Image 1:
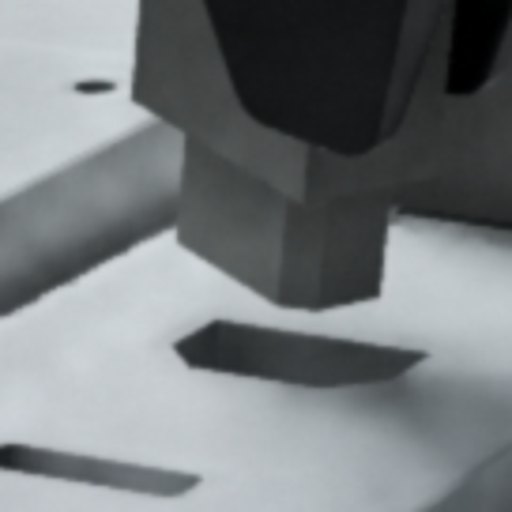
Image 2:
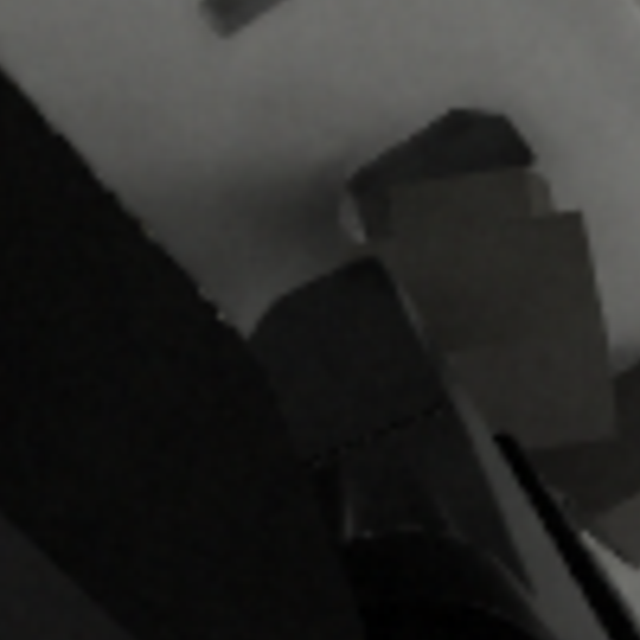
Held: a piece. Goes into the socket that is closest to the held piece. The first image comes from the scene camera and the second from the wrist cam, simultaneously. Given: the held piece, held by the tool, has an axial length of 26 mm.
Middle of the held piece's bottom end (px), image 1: (269, 264)
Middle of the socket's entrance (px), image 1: (290, 355)
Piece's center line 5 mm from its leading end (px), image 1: (275, 202)
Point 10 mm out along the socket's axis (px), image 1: (285, 227)
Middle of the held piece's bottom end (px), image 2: (461, 210)
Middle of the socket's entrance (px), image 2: (428, 177)
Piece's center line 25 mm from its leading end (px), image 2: (485, 395)
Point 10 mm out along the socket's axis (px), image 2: (451, 236)
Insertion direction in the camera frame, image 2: [-0.18, -0.58, 0.79]
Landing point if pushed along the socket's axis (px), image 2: (445, 171)
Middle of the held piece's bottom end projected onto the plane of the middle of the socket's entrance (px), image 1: (273, 350)

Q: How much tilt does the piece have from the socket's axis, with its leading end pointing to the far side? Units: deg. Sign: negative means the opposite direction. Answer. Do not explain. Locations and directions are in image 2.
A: -1

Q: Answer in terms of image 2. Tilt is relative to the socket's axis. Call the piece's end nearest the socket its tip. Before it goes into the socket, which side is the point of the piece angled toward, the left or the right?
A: It's angled toward the right.

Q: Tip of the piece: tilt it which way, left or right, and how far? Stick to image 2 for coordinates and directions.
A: 9° to the left

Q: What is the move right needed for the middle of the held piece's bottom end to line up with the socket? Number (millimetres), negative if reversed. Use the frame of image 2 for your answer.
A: -1.8

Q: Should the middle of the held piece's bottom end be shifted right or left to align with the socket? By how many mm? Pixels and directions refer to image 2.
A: Left, 1.8 mm

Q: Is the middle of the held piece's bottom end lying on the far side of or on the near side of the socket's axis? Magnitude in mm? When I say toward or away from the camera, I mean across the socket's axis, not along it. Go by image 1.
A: Far side, 1.3 mm

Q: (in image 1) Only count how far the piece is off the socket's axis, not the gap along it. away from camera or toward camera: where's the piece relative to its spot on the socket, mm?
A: away from camera, 1.3 mm
